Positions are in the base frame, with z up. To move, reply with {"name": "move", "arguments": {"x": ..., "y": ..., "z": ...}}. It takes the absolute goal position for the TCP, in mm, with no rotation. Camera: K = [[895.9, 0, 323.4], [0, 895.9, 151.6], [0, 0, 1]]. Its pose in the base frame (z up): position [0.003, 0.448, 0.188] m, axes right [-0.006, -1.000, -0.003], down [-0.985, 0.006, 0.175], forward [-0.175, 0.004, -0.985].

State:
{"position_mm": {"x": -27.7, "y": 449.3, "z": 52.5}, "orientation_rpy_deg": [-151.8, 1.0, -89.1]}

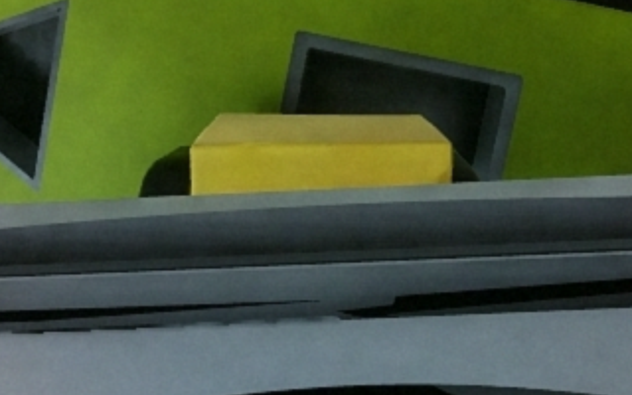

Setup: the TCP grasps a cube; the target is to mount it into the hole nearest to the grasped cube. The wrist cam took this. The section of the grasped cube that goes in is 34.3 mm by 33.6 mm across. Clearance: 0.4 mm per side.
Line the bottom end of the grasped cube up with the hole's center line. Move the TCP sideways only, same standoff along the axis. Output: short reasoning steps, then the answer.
Now at {"x": -27.7, "y": 449.3, "z": 52.5}
Move by {"x": 6.8, "y": -11.2, "z": 0.0}
x: -27.7 + 6.8 = -20.9
y: 449.3 - 11.2 = 438.1
z: 52.5 + 0.0 = 52.5
Answer: {"name": "move", "arguments": {"x": -20.9, "y": 438.1, "z": 52.5}}
